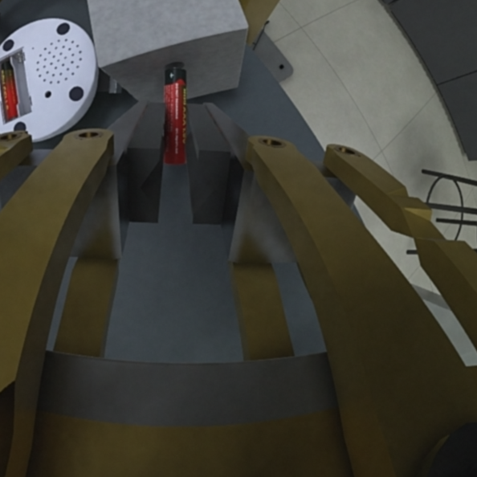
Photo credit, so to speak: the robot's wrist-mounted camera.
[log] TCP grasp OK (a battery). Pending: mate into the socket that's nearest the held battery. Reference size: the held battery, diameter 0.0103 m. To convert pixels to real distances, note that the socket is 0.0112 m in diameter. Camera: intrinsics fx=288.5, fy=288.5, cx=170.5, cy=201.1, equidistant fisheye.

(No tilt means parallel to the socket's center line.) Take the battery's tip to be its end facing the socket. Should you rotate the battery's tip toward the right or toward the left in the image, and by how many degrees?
Toward the left, 14°
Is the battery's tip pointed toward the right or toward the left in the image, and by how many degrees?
Toward the right, 14°
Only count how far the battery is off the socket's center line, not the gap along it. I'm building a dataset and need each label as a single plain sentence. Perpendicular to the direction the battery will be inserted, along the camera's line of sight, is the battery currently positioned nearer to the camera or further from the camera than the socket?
It is positioned nearer to the camera.
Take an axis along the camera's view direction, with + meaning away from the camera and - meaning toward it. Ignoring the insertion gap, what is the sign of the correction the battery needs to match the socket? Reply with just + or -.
+
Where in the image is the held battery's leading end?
(175, 68)
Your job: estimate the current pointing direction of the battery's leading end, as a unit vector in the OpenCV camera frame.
[0.01, -0.97, -0.23]
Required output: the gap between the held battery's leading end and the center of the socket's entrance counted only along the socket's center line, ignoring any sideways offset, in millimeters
4.3
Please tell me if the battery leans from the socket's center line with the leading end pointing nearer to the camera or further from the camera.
Nearer
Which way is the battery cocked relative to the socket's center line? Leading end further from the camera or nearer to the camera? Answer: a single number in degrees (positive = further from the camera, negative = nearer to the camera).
-9
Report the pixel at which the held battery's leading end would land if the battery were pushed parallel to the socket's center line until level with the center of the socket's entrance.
(173, 60)
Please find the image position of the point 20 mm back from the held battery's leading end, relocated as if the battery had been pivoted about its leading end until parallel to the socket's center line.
(185, 108)
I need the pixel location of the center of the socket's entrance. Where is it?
(173, 66)
